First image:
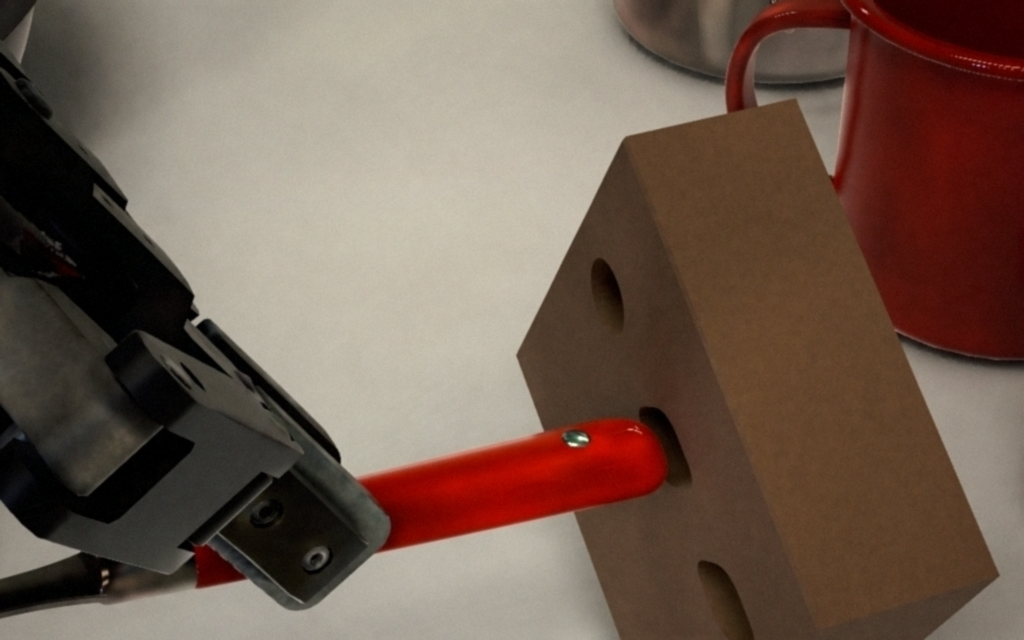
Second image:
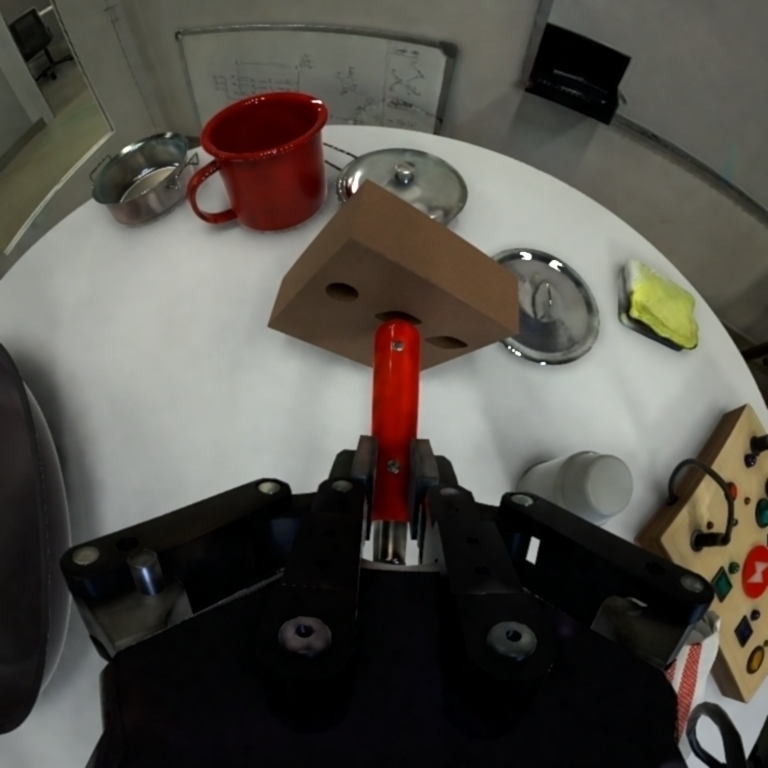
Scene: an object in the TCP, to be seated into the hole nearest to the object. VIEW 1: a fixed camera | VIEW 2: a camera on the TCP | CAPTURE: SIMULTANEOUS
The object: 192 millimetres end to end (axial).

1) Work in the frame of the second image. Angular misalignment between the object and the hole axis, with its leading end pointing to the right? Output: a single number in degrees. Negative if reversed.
-5
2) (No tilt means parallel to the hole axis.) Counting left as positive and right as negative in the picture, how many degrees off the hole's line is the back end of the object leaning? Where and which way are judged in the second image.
-5°
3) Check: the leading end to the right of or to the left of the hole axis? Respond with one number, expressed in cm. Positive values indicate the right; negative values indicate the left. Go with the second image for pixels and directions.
+0.02
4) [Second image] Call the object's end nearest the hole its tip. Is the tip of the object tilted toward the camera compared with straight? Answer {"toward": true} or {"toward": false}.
{"toward": false}
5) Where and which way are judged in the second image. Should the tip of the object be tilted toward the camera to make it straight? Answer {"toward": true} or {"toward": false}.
{"toward": true}
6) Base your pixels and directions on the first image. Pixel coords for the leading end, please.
x=658, y=448
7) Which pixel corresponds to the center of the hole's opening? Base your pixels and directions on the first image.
x=665, y=447
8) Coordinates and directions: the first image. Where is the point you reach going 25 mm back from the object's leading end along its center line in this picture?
x=529, y=480
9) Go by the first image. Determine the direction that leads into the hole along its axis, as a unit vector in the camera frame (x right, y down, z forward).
[0.93, -0.23, 0.30]
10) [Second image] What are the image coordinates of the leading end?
x=398, y=321
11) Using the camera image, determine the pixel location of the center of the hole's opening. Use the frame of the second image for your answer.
x=398, y=319
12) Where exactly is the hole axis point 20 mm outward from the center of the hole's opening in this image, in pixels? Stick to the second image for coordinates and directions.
x=392, y=359
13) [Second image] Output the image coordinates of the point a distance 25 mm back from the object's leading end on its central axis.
x=396, y=370
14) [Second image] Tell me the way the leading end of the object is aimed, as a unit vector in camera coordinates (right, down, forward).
[0.05, -0.89, 0.45]
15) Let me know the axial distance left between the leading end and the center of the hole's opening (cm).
0.14
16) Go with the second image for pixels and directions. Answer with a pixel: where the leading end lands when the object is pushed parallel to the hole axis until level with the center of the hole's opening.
x=398, y=318
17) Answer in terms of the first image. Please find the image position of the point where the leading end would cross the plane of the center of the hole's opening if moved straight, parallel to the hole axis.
x=665, y=446
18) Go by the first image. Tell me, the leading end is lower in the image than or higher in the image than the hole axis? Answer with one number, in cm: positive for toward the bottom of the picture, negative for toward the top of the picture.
-0.01
